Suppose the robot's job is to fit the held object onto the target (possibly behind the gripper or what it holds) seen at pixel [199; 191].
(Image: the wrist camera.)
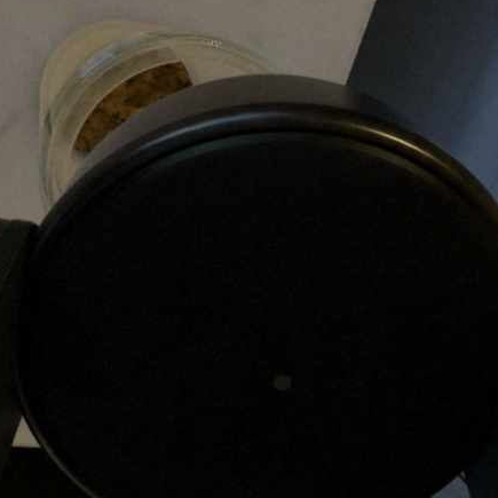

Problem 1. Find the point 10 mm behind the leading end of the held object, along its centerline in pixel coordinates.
(278, 341)
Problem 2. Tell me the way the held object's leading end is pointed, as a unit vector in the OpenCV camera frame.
[-0.10, -0.40, 0.91]
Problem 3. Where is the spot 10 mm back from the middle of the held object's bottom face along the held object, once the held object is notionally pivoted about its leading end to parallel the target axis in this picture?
(305, 334)
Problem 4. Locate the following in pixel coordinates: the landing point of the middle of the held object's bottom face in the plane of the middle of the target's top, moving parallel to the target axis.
(203, 207)
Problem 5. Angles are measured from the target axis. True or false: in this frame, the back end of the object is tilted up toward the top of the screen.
False
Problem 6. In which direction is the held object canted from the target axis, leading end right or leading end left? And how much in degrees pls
16 degrees right
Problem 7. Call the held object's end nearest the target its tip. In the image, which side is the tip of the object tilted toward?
Right
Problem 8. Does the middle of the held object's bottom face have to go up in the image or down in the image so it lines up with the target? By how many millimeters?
2.7 mm up
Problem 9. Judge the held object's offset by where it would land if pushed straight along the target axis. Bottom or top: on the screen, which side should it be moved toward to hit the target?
top
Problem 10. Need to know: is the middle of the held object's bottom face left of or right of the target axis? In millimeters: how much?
0.5 mm right
